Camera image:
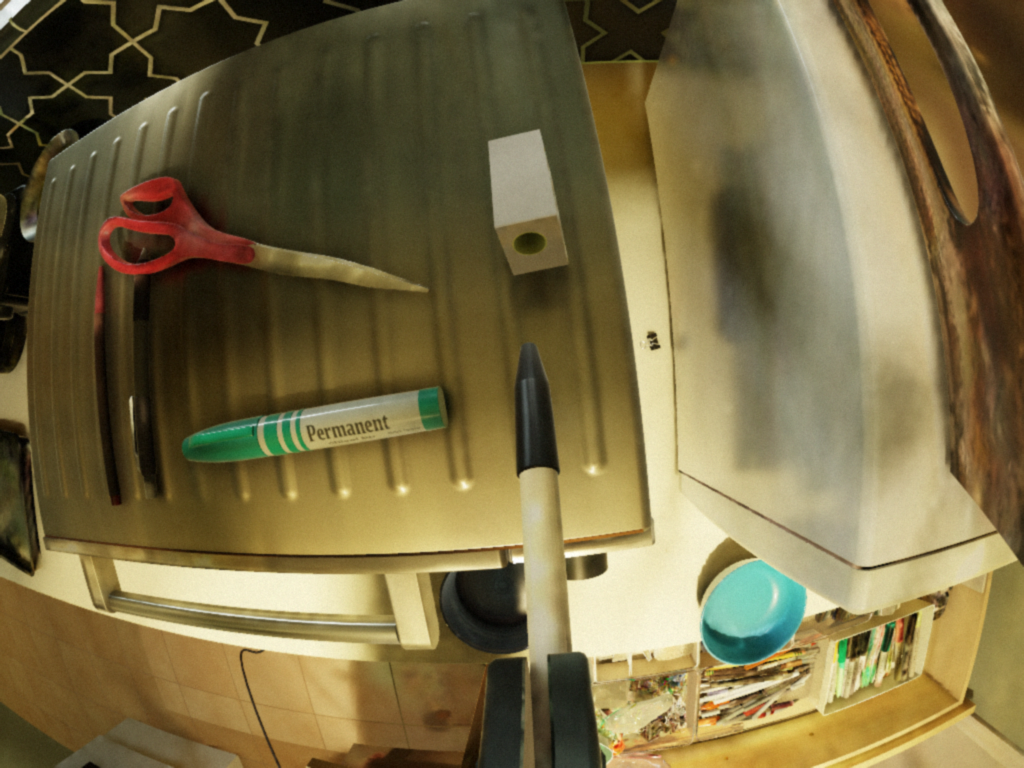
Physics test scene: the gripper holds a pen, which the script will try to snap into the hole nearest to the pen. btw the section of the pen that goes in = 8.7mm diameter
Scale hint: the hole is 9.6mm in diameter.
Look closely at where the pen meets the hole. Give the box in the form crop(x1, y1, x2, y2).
crop(290, 100, 690, 500)
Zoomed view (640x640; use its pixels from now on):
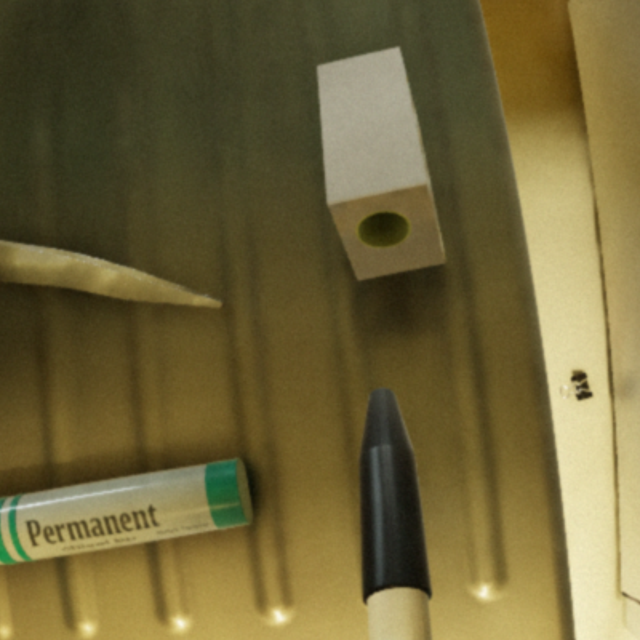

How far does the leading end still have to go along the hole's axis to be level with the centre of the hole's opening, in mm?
39 mm

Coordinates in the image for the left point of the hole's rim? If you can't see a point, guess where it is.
(357, 232)

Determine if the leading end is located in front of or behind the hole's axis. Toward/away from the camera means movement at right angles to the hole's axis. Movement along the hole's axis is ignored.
In front

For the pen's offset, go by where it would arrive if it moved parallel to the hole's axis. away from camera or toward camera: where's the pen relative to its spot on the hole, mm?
toward camera, 5 mm

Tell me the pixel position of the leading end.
(381, 394)

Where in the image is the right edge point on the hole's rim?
(409, 227)

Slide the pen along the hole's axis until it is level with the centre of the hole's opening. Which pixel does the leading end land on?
(362, 213)

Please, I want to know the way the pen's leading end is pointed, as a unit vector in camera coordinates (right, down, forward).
[-0.04, -0.83, 0.55]

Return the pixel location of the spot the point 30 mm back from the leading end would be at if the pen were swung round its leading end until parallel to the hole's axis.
(400, 583)

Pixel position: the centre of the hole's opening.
(383, 229)

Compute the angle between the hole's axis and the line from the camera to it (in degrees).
47.2°

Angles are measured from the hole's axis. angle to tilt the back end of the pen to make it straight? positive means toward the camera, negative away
-7.3°

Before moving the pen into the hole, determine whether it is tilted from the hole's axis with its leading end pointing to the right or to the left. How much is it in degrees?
Right, 0.9°

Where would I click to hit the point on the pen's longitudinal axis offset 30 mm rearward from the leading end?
(395, 573)

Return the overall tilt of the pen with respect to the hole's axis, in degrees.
7.3°
